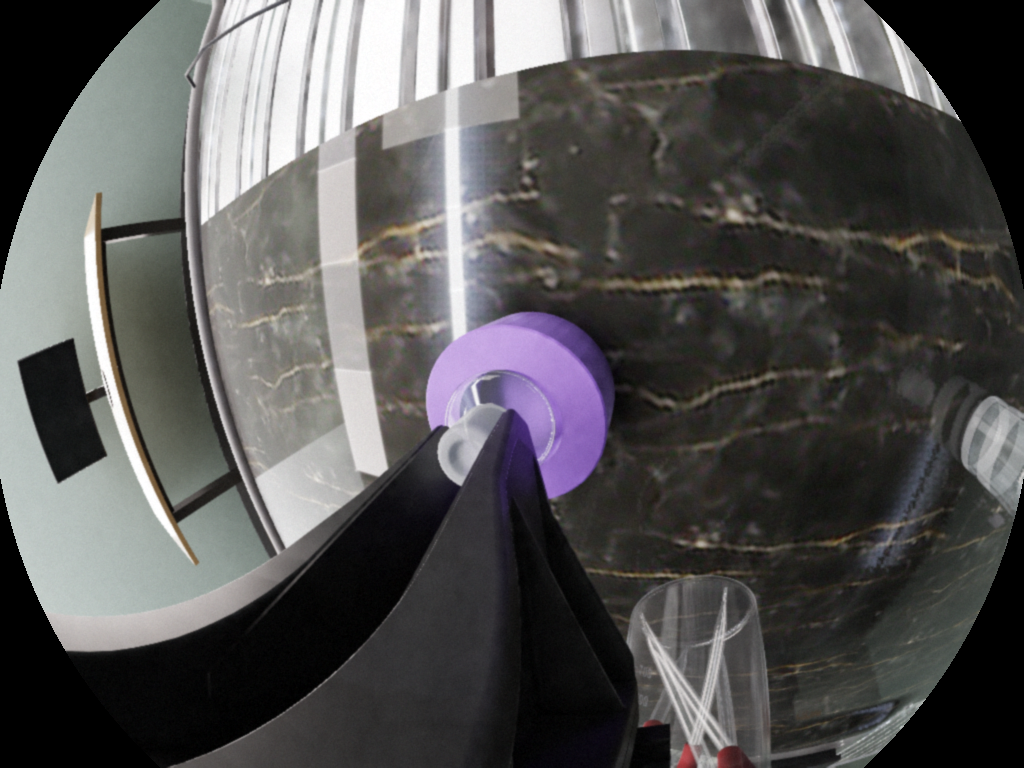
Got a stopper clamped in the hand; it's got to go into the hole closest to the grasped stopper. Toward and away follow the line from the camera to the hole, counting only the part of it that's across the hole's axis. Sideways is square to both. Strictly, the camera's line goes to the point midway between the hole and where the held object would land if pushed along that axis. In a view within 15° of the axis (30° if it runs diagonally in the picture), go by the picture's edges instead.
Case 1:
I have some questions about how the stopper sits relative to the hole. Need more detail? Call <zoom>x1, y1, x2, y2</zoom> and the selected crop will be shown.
<zoom>410, 350, 620, 560</zoom>
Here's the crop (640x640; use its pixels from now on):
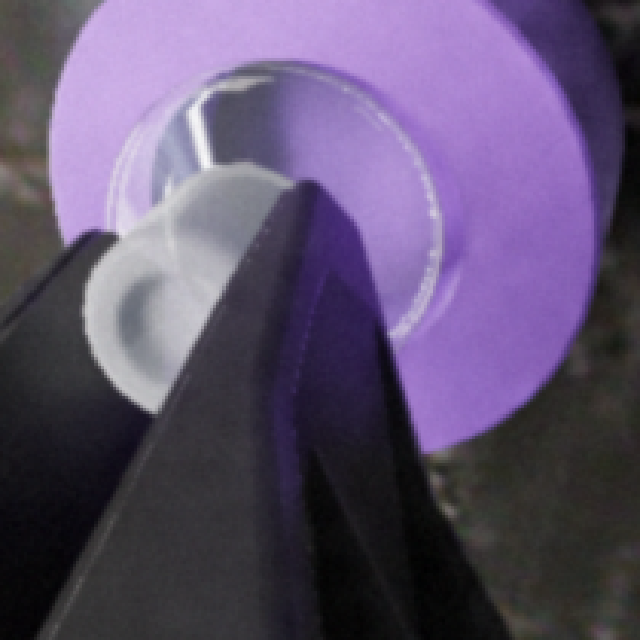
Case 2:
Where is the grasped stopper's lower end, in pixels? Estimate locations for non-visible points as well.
(277, 225)
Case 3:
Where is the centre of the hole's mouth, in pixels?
(300, 221)
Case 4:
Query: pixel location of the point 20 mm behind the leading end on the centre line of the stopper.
(217, 290)
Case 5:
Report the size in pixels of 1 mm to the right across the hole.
8.7
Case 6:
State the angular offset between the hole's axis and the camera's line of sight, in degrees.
32.6
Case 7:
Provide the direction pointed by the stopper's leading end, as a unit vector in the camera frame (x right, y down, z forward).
[0.26, -0.21, 0.94]
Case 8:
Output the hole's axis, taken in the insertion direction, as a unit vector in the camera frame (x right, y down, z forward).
[0.34, -0.32, 0.89]
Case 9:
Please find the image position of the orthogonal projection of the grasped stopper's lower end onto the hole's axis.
(287, 236)
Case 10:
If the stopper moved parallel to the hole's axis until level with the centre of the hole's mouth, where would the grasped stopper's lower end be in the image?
(291, 209)
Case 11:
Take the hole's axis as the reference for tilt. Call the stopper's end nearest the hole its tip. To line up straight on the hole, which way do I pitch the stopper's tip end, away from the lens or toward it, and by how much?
Toward the lens, 8.6°
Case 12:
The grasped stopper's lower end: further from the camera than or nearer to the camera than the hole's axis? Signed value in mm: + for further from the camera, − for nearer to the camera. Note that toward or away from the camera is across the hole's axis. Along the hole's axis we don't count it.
0
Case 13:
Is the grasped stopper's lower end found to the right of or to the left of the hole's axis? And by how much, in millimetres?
2 mm left
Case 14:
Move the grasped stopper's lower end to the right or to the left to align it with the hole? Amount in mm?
2 mm right
